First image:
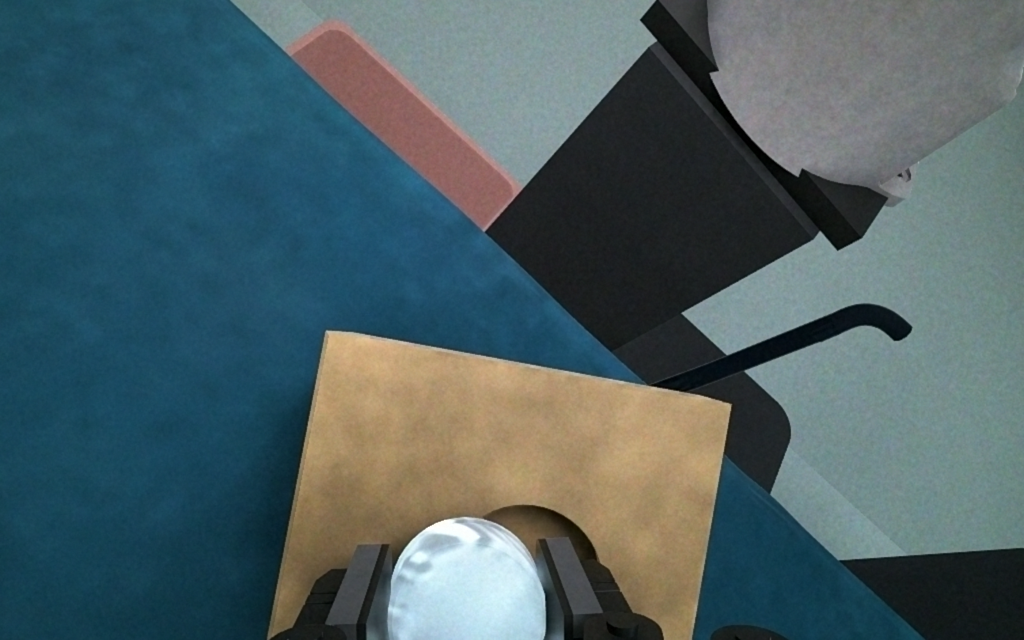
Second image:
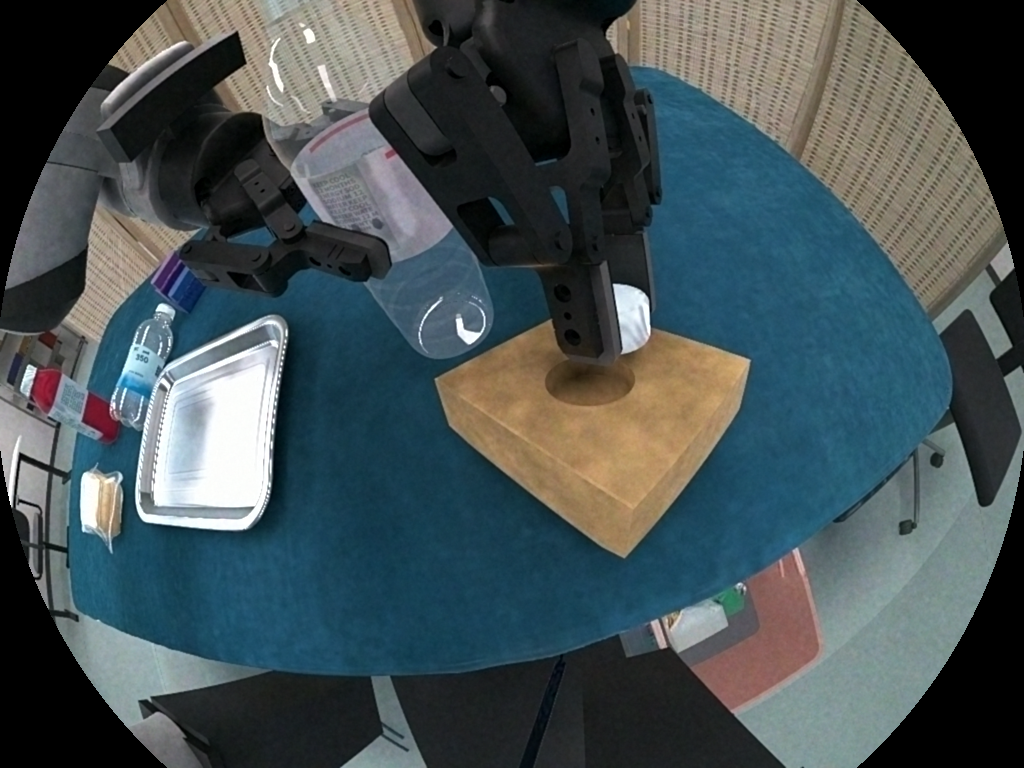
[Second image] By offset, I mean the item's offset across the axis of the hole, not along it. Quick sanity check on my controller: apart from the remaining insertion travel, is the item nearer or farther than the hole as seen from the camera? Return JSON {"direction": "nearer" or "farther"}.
{"direction": "farther"}
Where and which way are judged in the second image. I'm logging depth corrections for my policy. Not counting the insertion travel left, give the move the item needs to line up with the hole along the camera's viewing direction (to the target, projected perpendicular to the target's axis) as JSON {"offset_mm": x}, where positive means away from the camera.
{"offset_mm": -10}
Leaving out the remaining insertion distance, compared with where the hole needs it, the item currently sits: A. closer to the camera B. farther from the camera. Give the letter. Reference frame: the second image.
B
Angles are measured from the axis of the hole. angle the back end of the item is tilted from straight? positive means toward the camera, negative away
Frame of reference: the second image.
+3°
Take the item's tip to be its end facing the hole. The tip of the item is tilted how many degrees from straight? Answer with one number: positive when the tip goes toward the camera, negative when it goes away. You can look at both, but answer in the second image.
-3°
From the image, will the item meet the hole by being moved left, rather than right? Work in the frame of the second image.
Yes
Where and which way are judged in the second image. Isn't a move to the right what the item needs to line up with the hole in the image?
No
